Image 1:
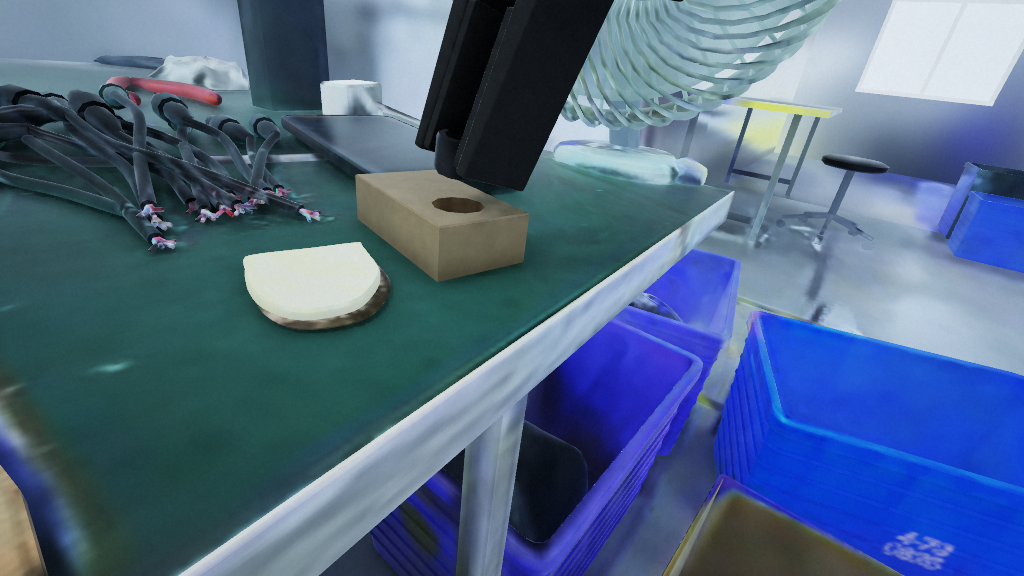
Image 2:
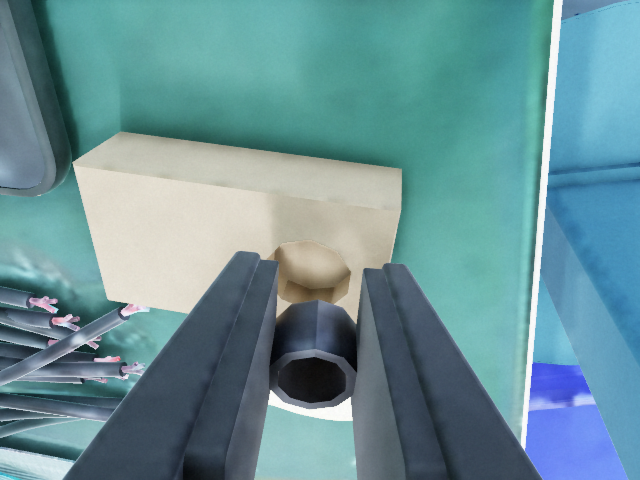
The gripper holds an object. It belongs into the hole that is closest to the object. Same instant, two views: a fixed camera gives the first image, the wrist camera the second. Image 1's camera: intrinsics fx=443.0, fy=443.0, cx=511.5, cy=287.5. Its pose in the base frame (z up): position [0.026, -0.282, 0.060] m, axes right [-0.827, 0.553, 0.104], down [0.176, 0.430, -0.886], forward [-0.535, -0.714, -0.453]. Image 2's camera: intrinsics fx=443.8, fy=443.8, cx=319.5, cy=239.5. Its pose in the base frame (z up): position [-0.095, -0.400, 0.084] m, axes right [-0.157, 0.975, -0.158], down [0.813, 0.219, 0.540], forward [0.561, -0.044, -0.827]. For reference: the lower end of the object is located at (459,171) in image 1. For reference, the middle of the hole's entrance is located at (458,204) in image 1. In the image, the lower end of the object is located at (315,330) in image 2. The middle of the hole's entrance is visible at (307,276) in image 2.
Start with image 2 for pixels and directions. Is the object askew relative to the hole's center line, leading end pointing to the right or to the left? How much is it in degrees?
7 degrees left
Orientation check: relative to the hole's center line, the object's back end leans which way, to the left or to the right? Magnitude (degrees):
7 degrees right
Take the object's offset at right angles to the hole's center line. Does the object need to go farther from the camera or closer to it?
Closer to the camera, by 2.0 mm.
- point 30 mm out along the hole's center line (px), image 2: (268,408)
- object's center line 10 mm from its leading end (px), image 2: (312,377)
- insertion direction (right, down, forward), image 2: [0.16, -0.54, 0.83]
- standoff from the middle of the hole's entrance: 11.5 mm
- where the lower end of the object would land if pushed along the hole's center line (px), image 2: (324,289)
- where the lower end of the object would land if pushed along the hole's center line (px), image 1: (457,209)
